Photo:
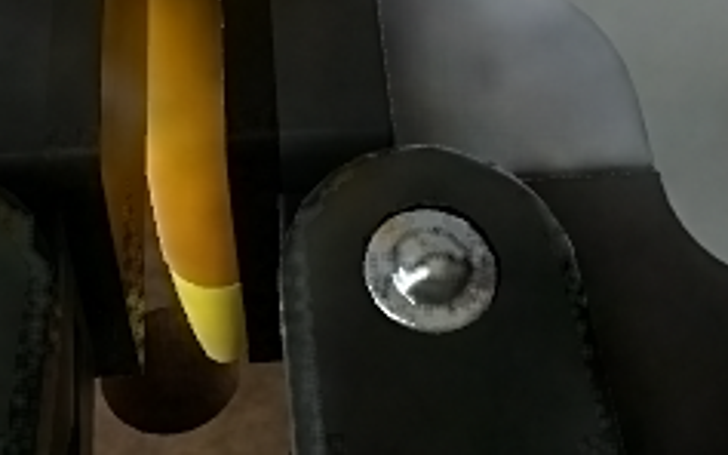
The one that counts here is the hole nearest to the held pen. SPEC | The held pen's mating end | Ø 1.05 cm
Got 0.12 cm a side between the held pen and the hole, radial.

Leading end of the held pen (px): [225, 341]
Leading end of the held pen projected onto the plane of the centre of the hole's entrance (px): [227, 359]
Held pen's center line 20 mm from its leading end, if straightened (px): [209, 193]
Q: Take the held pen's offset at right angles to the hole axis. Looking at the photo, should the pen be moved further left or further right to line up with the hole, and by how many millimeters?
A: Further left, 5 mm
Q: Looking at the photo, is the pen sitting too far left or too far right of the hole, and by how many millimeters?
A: Too far right, 5 mm
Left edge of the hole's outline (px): [99, 380]
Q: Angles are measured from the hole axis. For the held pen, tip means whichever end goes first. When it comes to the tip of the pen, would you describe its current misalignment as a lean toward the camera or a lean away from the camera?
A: Away
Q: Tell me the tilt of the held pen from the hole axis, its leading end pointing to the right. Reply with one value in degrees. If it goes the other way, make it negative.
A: -1
